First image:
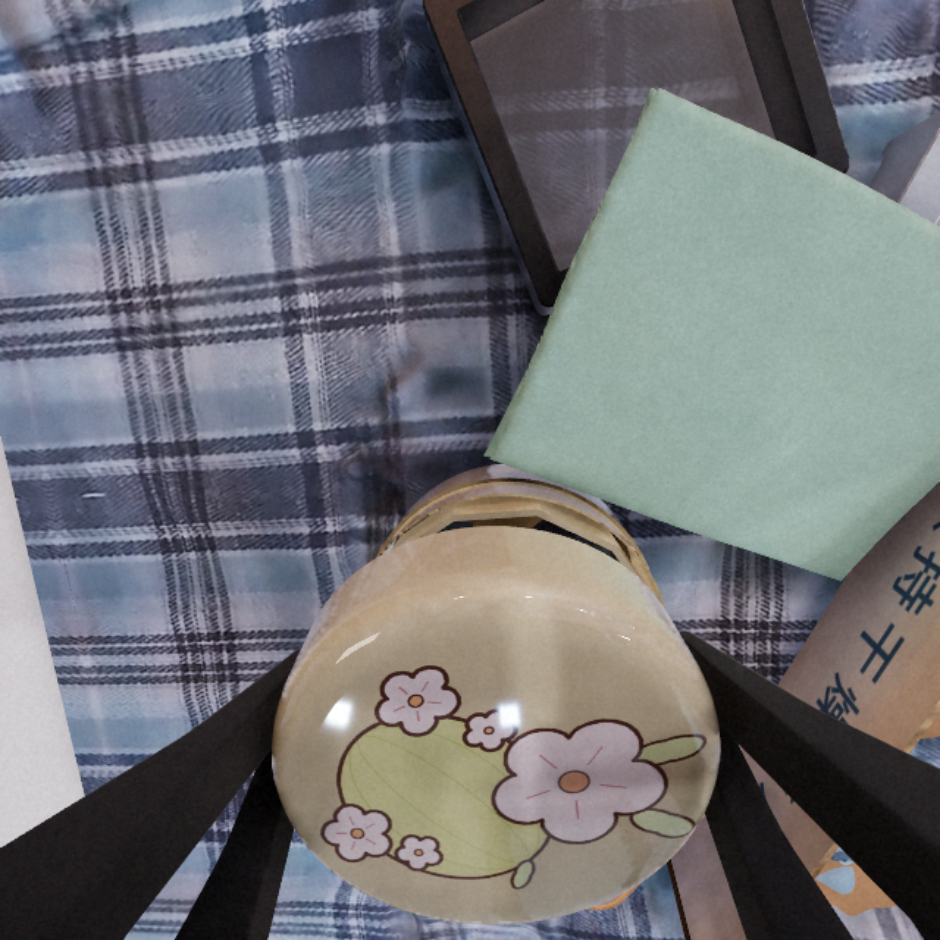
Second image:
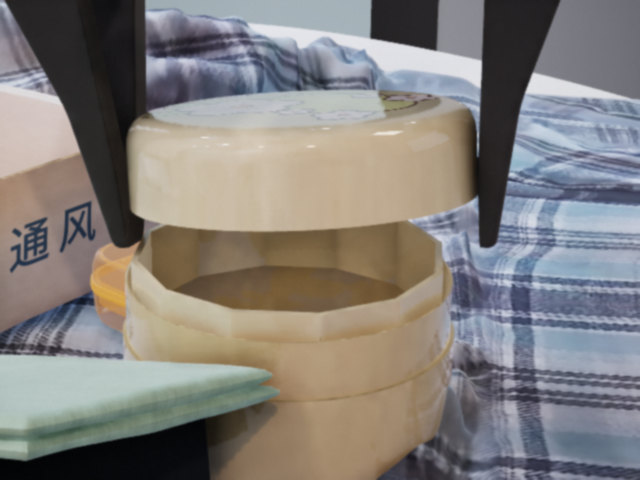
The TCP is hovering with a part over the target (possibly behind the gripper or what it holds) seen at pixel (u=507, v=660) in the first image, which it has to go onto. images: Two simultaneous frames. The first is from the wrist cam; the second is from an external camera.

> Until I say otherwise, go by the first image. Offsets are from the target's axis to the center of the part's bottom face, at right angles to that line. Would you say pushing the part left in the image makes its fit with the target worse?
Yes
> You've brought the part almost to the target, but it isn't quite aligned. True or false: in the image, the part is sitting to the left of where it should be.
True
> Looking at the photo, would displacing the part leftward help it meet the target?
No
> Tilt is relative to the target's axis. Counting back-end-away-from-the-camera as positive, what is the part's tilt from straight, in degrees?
8.7 degrees
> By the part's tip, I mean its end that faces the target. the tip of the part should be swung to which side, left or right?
right
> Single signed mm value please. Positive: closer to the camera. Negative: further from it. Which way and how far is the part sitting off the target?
-1.1
